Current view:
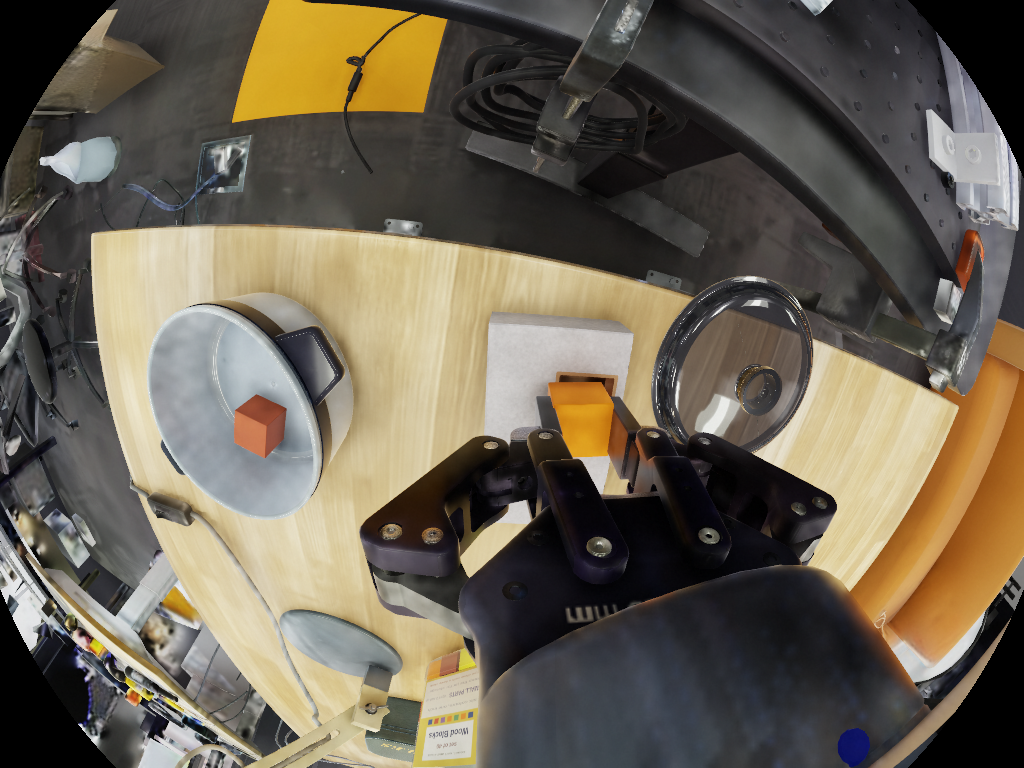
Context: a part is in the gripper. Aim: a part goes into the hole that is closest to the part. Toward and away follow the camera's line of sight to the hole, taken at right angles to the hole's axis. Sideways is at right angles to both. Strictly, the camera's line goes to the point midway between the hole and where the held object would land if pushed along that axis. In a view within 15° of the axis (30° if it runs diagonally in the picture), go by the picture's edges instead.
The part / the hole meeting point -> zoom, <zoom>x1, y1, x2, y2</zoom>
<zoom>480, 320, 630, 470</zoom>
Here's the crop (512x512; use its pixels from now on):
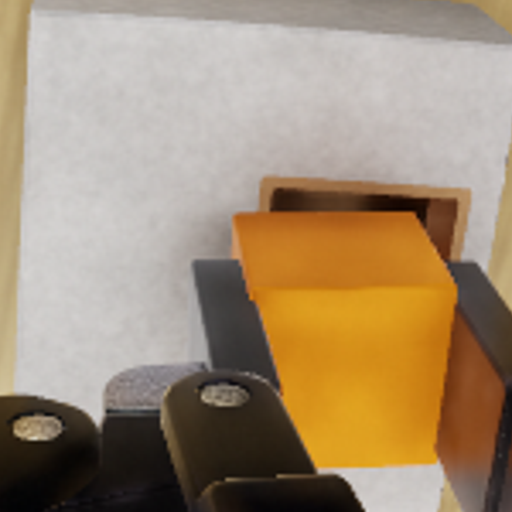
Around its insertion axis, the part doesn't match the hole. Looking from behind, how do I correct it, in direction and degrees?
Clockwise by 4°
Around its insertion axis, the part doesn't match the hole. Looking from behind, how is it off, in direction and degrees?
Counter-clockwise by 4°
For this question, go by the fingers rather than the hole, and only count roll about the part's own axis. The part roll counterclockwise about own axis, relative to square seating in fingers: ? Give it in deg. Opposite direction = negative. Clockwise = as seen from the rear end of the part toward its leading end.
+2
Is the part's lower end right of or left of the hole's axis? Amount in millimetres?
Left, 5.4 mm
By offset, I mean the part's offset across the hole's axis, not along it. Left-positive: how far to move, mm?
-5.4 mm
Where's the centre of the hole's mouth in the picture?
(354, 282)
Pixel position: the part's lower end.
(319, 295)
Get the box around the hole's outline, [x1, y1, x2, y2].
[251, 187, 459, 370]
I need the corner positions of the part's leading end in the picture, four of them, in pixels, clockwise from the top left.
(232, 211), (414, 209), (399, 374), (226, 378)
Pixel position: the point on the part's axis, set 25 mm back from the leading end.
(348, 379)
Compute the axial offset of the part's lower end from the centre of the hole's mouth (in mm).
1.2 mm
